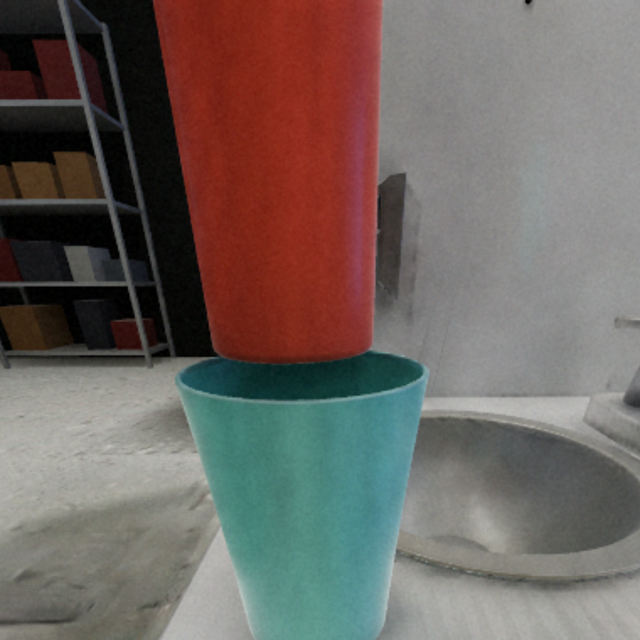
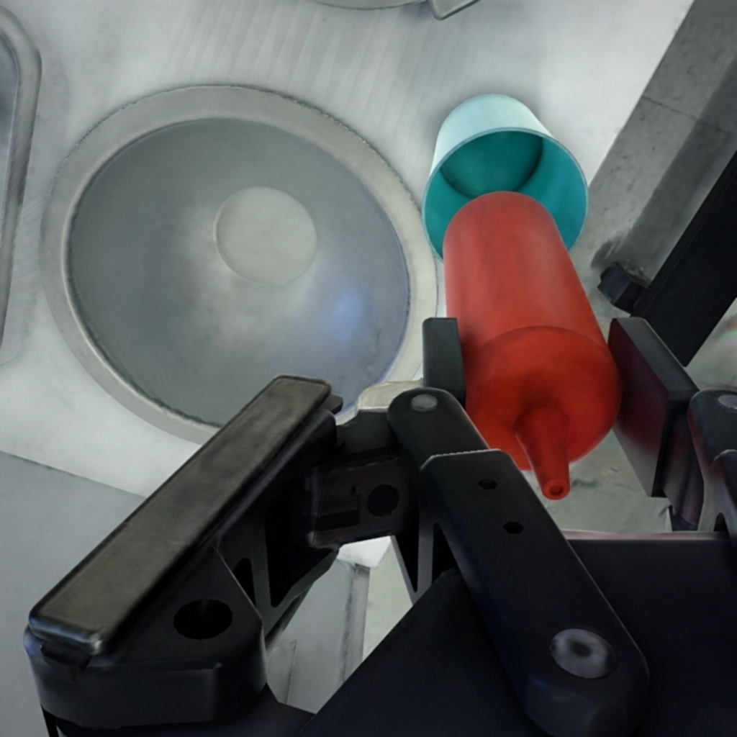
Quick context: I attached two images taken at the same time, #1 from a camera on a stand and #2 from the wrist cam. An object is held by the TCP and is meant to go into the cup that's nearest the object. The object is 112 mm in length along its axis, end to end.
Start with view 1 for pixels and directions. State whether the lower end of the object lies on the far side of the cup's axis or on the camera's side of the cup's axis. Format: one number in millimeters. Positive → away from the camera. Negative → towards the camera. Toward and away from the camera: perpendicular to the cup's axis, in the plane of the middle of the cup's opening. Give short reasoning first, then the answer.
View 1: leading end at x=295, y=350, cup at x=304, y=367
View 2: leading end at x=500, y=245, cup at x=504, y=211
Let g be the gap along the axis, d the offset away from view 1's camera, and s the offset to the right in view 1
s ≈ -1.8 mm
In view 1 it looks 3.6 mm out along the axis: 0.98 g + 0.2 d = 3.6
In view 2 it looks 9.3 mm out along the axis: 0.35 g + 0.79 d - 0.5 s = 9.3
Solving: g = 1.7 mm, d = 9.9 mm
Final answer: 9.9
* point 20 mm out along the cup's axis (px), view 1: x=298, y=249
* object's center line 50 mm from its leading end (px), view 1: x=271, y=15
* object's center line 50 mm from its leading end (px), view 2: x=518, y=323
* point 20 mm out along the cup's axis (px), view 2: x=510, y=236
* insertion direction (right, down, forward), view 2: [0.06, -0.52, 0.85]
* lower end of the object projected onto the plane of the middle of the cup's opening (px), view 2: x=499, y=242
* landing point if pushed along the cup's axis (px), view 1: x=295, y=358

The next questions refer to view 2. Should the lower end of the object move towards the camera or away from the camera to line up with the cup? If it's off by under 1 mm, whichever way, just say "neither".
towards

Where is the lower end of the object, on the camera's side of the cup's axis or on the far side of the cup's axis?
far side
